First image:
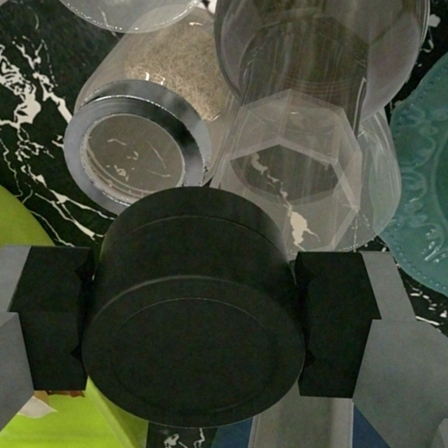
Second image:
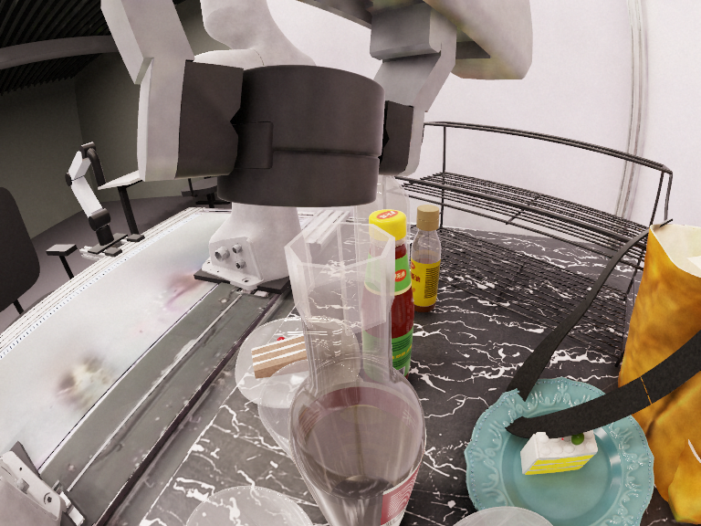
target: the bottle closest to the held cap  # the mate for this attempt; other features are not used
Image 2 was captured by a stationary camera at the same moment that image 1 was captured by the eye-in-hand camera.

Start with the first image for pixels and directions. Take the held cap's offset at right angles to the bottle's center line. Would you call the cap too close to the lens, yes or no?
No

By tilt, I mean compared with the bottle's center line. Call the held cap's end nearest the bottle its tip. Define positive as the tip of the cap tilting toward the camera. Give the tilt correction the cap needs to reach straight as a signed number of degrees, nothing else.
4

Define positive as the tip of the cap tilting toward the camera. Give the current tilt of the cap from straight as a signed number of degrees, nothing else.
-4

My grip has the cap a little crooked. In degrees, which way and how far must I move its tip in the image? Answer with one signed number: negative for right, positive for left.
-12°

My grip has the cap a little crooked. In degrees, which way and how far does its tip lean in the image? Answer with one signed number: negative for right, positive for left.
12°
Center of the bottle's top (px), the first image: (279, 204)
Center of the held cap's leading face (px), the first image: (193, 262)
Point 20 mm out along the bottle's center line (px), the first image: (265, 273)
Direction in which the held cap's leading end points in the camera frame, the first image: [0.04, -0.57, 0.82]
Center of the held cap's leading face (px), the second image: (296, 195)
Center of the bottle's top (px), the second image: (339, 241)
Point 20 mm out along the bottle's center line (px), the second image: (333, 166)
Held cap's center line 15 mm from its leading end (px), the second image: (300, 123)
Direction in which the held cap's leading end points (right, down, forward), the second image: [-0.07, 0.94, 0.33]
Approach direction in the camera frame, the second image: [0.06, 0.87, 0.49]
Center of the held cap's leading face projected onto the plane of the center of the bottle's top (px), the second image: (306, 264)
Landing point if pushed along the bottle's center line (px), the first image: (212, 207)
